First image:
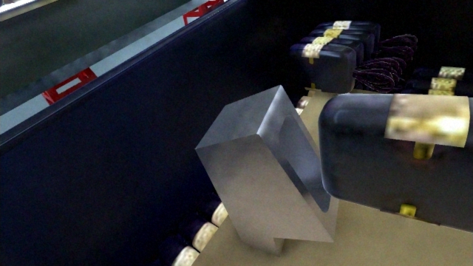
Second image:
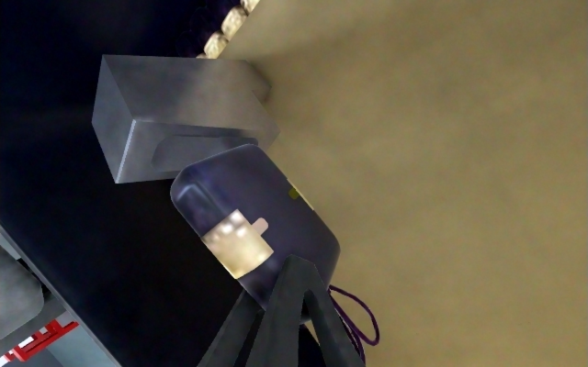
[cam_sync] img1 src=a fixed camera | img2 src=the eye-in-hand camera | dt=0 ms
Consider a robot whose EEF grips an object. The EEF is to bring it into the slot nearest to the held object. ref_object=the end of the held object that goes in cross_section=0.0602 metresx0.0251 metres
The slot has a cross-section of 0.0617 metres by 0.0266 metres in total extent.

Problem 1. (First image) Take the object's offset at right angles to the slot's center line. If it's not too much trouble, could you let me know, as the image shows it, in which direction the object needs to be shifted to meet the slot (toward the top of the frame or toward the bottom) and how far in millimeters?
Toward the bottom of the frame, 8.4 mm
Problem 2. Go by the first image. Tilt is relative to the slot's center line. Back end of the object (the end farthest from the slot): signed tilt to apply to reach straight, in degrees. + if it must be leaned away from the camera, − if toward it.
-8°
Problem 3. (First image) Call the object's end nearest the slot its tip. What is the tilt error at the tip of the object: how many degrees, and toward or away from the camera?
8° toward the camera
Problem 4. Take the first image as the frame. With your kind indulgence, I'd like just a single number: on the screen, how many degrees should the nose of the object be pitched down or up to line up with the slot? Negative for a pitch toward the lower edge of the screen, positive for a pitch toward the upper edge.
-18°
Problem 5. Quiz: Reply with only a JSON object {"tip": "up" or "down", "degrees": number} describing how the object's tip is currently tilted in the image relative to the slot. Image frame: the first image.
{"tip": "up", "degrees": 18}
